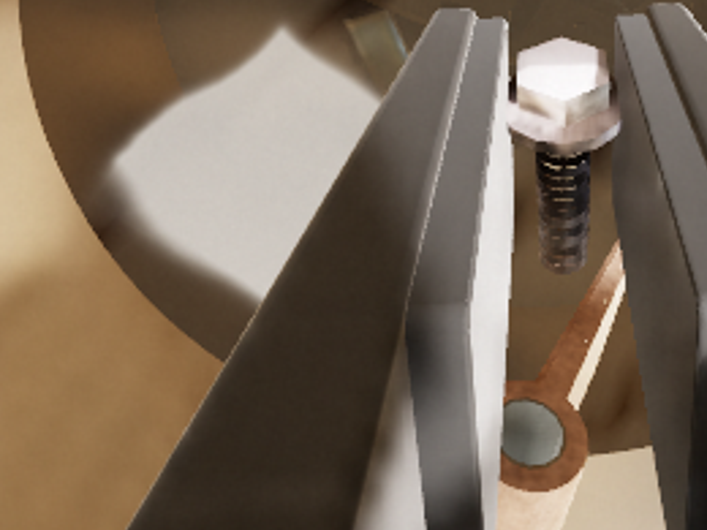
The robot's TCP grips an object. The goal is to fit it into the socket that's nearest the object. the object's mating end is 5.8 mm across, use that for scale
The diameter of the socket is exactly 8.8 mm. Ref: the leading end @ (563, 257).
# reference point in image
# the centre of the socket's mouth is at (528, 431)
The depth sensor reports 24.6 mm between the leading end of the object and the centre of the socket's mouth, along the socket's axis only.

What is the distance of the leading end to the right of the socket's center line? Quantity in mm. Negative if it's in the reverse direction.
-2.5

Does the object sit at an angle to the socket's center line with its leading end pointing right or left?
Right

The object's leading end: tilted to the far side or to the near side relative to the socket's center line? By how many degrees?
16° to the far side

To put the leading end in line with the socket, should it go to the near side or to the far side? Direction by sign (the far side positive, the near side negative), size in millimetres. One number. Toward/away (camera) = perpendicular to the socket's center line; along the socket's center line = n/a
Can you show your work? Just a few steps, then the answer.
Leading end at (563, 257), socket at (528, 431)
Gap along the axis ≈ 24.6 mm
Pushed straight in, it lands at (514, 411)
Its miss has a component of 12.9 px to the far side
Scale that way ≈ 6.92 px/mm
Offset = 12.9 / 6.92 = 1.9 mm
So: -1.9

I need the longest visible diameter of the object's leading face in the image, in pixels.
50

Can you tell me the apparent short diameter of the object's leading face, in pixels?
41

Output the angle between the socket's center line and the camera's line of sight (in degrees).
41

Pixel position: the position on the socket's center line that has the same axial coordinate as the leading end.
(581, 275)
